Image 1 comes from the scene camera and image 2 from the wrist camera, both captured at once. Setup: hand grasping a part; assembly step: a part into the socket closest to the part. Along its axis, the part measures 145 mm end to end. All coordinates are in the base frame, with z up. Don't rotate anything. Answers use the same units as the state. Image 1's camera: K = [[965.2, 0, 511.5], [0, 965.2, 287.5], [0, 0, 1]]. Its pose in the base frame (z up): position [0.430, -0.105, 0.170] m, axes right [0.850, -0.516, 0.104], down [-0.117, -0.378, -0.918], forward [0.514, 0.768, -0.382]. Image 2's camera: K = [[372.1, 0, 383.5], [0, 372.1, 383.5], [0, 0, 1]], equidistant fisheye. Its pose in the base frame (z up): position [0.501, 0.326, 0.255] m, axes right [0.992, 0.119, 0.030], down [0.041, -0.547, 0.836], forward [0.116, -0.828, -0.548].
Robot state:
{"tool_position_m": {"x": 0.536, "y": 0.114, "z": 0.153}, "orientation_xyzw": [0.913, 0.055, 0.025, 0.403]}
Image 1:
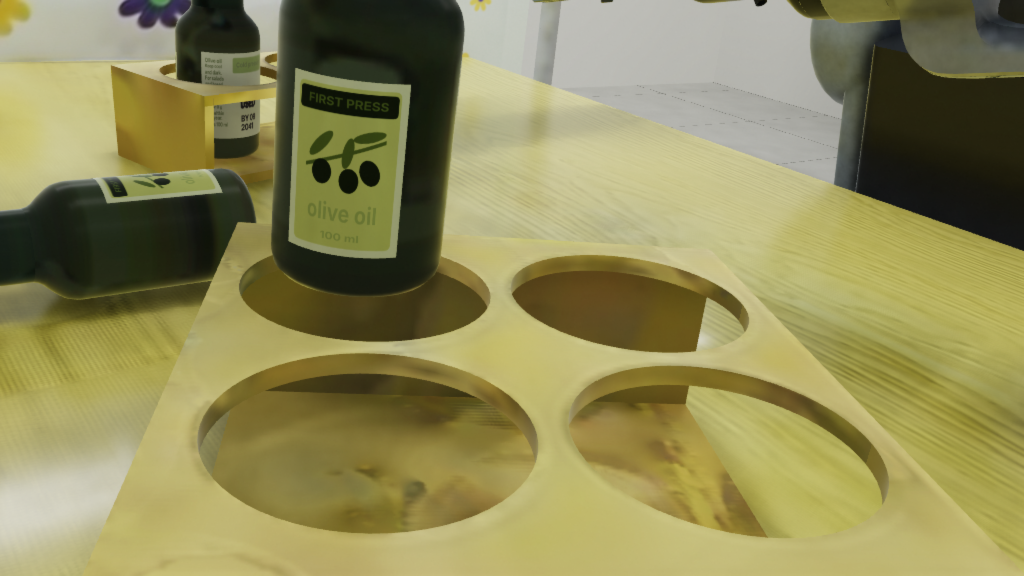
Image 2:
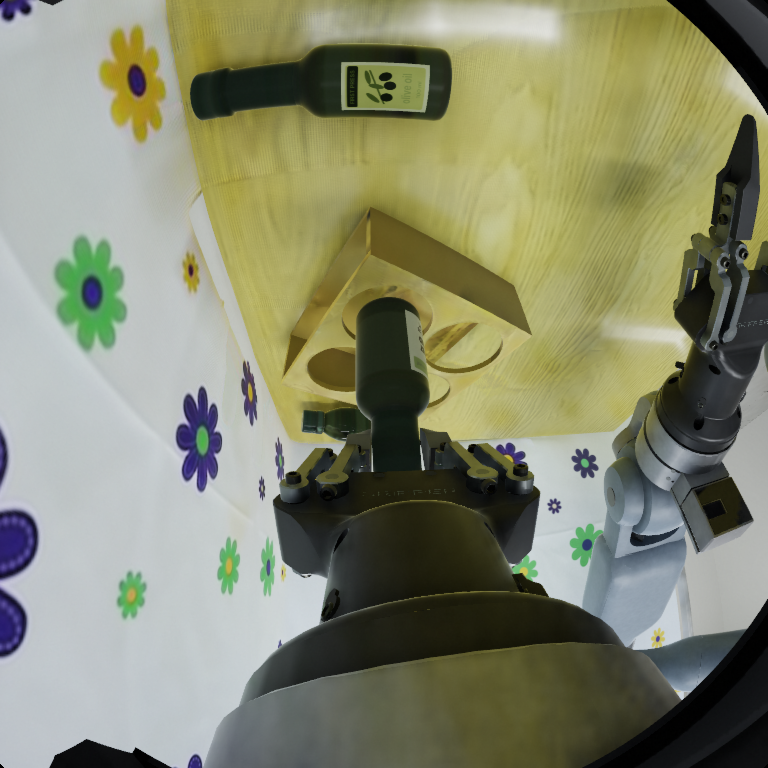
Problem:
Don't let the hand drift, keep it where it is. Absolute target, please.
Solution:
{"x": 0.536, "y": 0.114, "z": 0.153}
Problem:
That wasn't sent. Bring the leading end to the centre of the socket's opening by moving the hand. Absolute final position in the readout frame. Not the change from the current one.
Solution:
{"x": 0.537, "y": 0.107, "z": 0.150}
